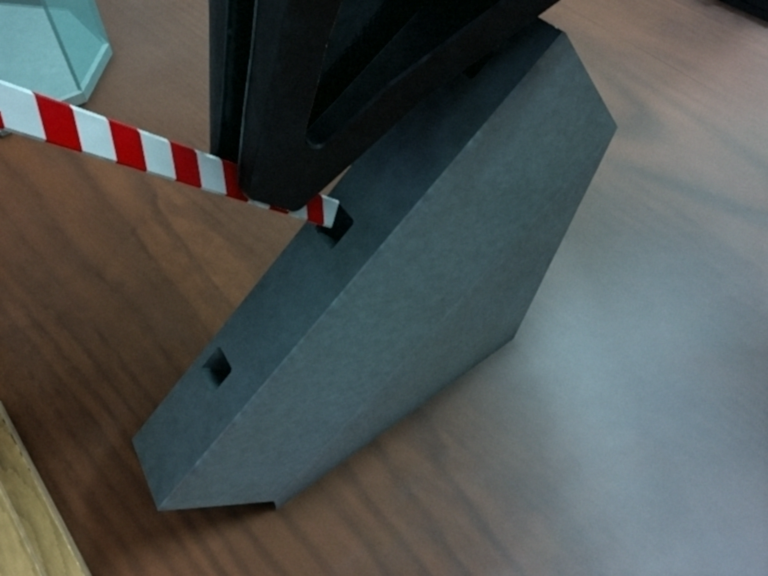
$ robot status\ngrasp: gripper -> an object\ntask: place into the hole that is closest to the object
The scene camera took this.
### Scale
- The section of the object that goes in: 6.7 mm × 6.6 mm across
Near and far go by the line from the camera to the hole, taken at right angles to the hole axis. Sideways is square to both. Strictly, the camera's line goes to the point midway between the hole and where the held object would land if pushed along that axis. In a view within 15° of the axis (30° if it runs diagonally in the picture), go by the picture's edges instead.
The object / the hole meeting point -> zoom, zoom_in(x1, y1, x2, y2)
zoom_in(280, 170, 400, 290)
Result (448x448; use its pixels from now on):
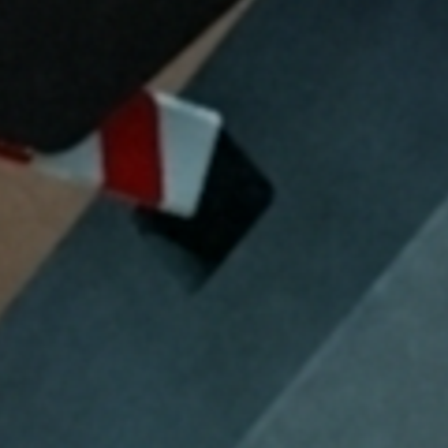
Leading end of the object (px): (176,158)
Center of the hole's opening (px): (201,206)
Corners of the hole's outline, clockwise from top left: (210,112), (280,193), (191,301), (125,217)
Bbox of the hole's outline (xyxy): [125, 112, 280, 301]
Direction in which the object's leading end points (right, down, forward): [0.61, 0.13, 0.78]
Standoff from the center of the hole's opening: 6 mm
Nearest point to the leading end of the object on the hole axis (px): (141,176)
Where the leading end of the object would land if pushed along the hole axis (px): (235,188)
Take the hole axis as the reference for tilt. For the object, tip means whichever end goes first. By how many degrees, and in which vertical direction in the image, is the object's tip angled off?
7° up
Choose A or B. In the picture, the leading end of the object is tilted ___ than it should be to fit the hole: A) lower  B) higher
B
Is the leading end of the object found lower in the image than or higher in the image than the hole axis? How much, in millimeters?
Higher, 2 mm
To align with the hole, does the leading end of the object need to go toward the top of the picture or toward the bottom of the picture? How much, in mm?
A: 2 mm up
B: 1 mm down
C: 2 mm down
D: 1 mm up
C
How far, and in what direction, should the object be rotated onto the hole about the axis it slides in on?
25 degrees clockwise
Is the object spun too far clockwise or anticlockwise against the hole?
anticlockwise
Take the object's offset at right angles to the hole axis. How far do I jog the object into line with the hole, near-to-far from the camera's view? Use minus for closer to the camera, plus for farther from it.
+2 mm
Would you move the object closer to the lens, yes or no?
No
